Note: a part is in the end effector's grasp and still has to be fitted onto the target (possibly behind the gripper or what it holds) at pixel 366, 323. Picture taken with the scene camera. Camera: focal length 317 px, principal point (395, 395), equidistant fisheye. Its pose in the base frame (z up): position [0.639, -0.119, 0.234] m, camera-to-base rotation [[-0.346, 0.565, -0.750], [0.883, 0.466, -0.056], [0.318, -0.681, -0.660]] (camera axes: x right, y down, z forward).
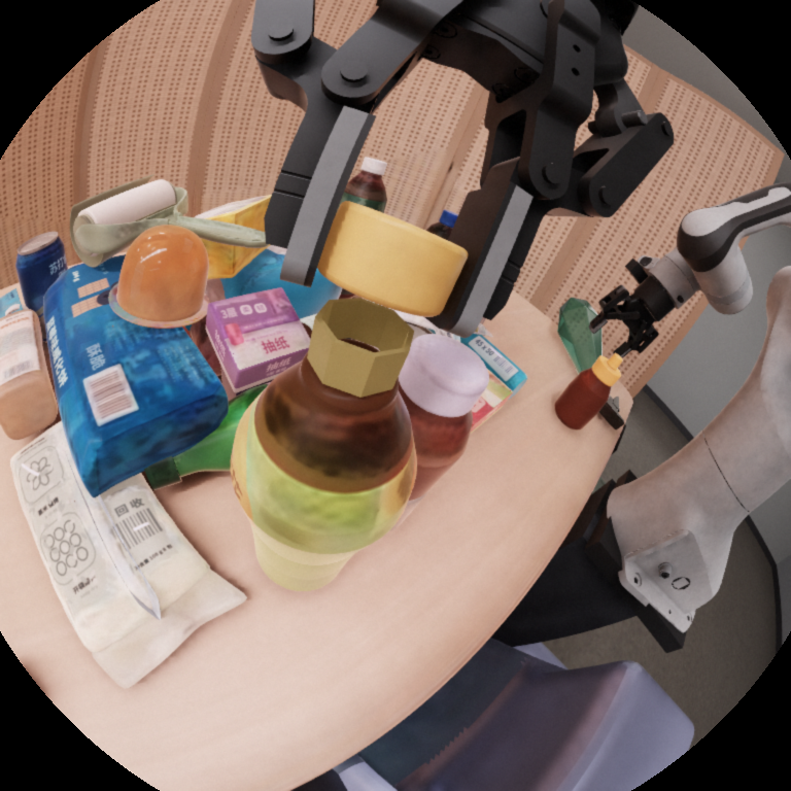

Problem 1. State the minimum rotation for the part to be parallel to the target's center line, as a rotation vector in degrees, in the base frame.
[0, 13, 0]
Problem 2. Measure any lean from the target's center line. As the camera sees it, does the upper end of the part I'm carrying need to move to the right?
No
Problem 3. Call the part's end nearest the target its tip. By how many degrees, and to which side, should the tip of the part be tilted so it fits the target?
4° to the right
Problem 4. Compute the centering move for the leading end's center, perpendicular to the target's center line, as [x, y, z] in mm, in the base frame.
[0.4, 0.2, 0.0]
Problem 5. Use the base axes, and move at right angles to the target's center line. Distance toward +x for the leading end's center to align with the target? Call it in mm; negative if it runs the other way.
0.4
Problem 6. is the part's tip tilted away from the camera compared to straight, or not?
no
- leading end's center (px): (378, 287)
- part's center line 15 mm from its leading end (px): (404, 228)
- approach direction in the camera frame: [-0.32, 0.68, 0.66]
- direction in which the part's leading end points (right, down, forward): [-0.39, 0.79, 0.48]
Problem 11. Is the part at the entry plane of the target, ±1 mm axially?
no
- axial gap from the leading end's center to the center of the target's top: 10.0 mm
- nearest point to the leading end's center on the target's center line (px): (378, 288)
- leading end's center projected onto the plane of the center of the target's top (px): (367, 322)
